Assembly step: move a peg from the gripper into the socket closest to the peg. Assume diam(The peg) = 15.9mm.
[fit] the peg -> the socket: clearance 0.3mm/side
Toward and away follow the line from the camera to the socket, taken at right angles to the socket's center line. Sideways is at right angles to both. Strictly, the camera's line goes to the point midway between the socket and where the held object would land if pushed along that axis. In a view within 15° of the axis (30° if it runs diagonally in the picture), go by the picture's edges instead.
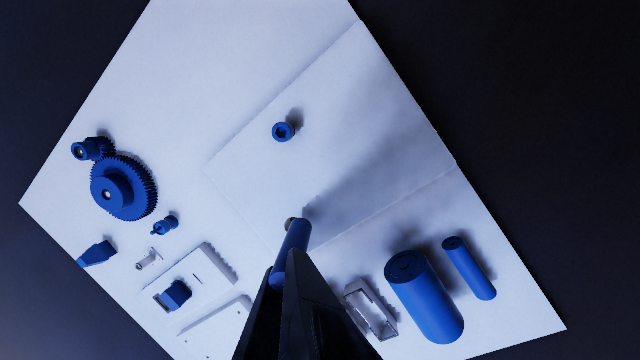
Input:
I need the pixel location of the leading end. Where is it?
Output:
x=301, y=226
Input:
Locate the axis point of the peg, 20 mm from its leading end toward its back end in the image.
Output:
x=295, y=245
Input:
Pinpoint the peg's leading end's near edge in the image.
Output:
x=305, y=218
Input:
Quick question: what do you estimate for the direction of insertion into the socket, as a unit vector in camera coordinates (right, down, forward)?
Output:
[0.18, -0.28, 0.94]
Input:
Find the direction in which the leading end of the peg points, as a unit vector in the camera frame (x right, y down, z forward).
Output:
[0.11, -0.39, 0.92]
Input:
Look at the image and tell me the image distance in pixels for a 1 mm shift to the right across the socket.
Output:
1.3
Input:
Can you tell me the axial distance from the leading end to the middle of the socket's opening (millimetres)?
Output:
11
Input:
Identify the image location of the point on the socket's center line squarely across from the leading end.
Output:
x=290, y=233
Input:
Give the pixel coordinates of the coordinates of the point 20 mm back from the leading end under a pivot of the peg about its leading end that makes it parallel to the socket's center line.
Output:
x=292, y=241
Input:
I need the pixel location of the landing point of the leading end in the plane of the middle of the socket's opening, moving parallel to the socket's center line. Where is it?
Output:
x=304, y=219
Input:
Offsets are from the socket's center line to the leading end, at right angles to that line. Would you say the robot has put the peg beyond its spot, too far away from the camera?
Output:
No
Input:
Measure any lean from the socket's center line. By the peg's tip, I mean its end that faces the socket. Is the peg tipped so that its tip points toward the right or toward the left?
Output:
Its tip points toward the left.
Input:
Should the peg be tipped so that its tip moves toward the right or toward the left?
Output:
Its tip should move toward the right.
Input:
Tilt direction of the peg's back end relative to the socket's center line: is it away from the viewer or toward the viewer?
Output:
Away
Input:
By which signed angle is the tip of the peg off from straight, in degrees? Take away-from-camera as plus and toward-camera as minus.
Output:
-4°
